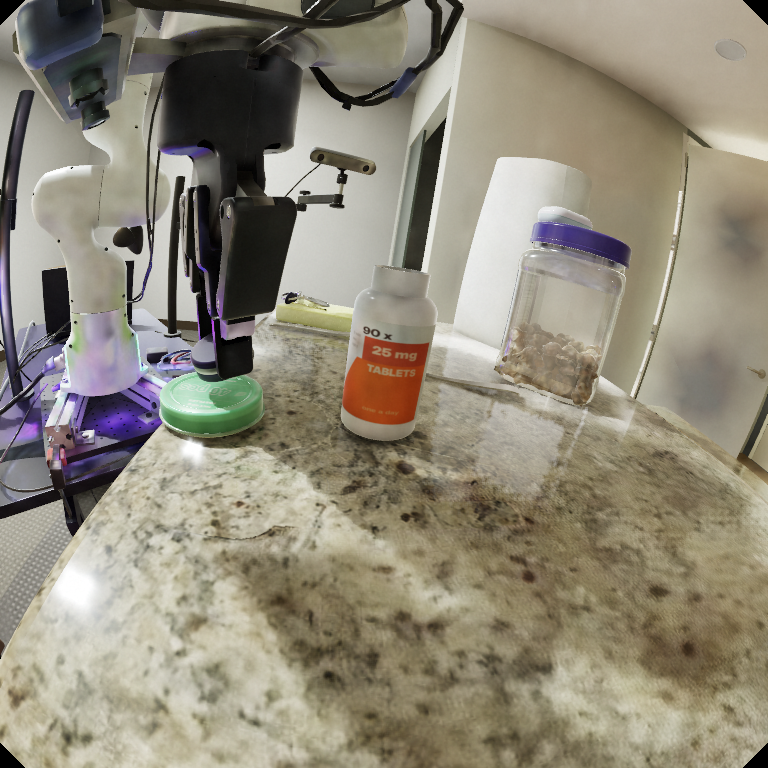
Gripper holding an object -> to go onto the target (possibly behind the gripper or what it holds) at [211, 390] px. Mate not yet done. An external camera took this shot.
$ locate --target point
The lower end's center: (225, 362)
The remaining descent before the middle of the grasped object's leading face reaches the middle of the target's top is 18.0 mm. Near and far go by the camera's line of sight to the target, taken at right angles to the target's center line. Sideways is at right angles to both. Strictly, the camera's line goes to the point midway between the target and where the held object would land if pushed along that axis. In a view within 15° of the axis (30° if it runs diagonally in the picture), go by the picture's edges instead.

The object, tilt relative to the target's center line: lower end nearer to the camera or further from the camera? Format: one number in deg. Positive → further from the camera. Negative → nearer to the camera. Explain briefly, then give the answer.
Lower end at (225, 362)
10 mm back along its center line: (220, 349)
If it were straight, that would be at (225, 347)
The difference has a component of 0.9 px nearer to the camera
At about 0.5 px/mm, that's 0.9 / 0.5 = 1.8 mm
Its rear end leans asin(1.8 / 10) = 10° that way, so its lower end points further from the camera
So: +10
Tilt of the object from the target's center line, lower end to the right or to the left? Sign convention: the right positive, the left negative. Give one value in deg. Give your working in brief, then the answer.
Lower end at (225, 362)
10 mm back along its center line: (220, 349)
If it were straight, that would be at (225, 347)
The difference has a component of 5.1 px to the left
At about 1.55 px/mm, that's 5.1 / 1.55 = 3.3 mm
Its rear end leans asin(3.3 / 10) = 19° that way, so its lower end points to the right
So: +19
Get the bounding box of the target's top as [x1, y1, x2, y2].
[159, 370, 262, 416]
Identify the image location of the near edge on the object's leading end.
(228, 379)
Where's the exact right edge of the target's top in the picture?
(262, 388)
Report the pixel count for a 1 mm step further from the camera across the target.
0.6
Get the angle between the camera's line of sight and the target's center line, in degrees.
66
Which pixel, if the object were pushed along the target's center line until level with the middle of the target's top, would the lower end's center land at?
(225, 388)
